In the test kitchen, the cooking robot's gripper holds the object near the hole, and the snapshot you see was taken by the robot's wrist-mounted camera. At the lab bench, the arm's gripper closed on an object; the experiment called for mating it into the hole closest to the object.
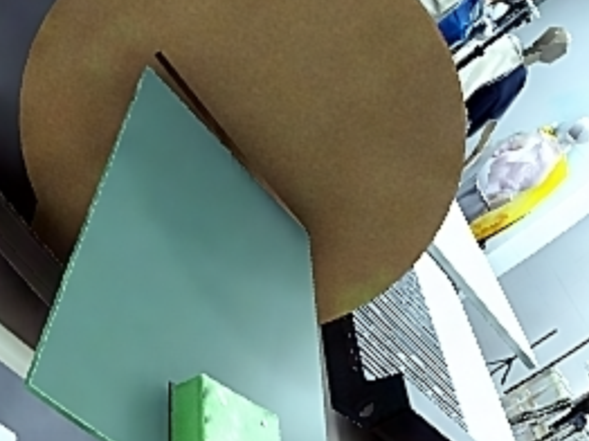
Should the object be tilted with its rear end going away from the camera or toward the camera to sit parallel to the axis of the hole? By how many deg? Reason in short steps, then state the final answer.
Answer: Leading end at [231, 157]
50 mm back along its center line: [223, 257]
If it were straight, that would be at [206, 230]
The difference has a component of 22.5 px away from the camera
At about 3.38 px/mm, that's 22.5 / 3.38 = 6.7 mm
Its rear end leans asin(6.7 / 50) = 8° that way, so its leading end points toward the camera
=> Toward, 8°

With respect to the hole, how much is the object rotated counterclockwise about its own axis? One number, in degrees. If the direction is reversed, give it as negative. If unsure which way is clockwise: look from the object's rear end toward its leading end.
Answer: 1

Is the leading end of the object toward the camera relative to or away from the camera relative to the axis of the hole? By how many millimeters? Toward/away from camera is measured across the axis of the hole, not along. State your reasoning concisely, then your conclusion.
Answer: Leading end at [231, 157], hole at [234, 148]
Gap along the axis ≈ 8.0 mm
Pushed straight in, it lands at [234, 148]
Its miss has a component of 0.7 px toward the camera
Scale that way ≈ 2.8 px/mm
Offset = 0.7 / 2.8 = 0.2 mm
=> Toward, 0.2 mm

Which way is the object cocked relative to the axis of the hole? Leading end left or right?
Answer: Left

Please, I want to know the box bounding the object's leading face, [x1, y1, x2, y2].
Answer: [144, 65, 308, 234]

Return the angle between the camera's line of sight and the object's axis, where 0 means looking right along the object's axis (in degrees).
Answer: 31°

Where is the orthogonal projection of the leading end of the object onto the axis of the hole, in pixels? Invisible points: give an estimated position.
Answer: [231, 157]
